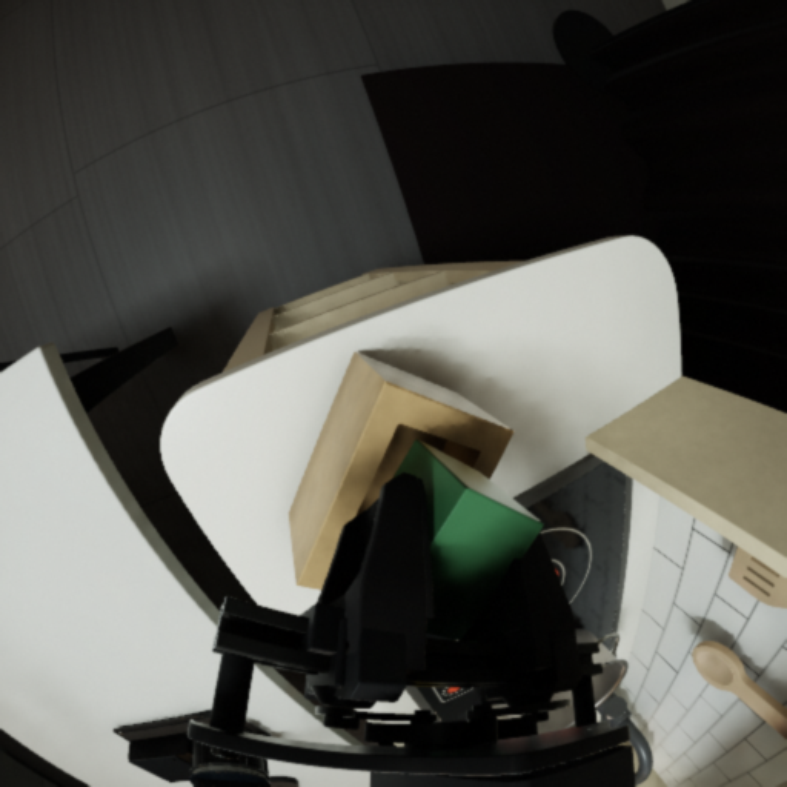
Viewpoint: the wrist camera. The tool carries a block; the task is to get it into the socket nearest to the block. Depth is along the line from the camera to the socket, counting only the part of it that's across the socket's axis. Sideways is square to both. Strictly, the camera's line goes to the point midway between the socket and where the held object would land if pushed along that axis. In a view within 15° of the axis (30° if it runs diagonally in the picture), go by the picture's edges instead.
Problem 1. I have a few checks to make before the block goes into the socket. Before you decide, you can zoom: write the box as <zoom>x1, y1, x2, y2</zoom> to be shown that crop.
<zoom>250, 300, 540, 590</zoom>
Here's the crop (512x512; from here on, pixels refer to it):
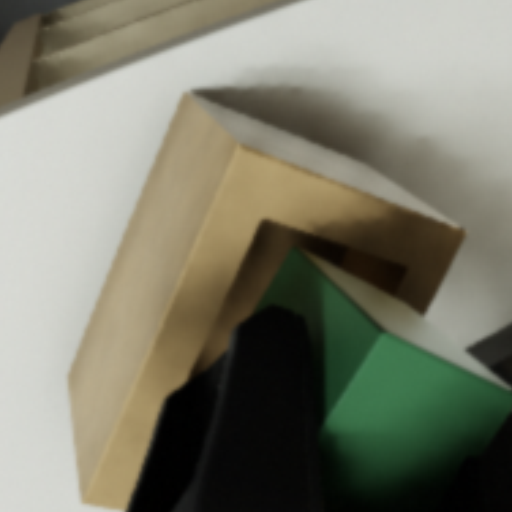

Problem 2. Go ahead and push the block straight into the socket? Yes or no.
No. Tilt the block's back end 7° away from the viewer, pivoting on its leading end. Roll it 8° anticlockwise, as seen from its back end. Then guide it straight in.

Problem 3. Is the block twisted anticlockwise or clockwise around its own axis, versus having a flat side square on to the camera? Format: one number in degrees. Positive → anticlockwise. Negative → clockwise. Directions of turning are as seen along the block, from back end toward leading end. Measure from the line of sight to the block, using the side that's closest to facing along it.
28

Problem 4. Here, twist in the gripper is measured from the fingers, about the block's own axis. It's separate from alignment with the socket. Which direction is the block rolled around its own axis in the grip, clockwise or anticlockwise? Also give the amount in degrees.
Clockwise, 7°

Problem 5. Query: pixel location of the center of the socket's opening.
(288, 349)

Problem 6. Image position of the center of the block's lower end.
(296, 366)

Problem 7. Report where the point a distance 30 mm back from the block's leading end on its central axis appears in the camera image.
(358, 456)

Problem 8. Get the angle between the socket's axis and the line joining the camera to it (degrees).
37°

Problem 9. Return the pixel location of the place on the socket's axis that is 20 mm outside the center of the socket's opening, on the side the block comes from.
(328, 411)

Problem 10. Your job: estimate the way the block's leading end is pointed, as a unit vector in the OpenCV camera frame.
[-0.24, -0.17, 0.96]

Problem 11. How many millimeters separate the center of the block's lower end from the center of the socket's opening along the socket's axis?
4.8 mm

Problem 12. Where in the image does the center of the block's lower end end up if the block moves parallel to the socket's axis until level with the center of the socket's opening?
(287, 352)

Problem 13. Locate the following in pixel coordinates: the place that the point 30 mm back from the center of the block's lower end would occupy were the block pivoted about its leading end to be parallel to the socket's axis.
(365, 472)

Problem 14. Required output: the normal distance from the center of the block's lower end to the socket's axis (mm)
0.7 mm
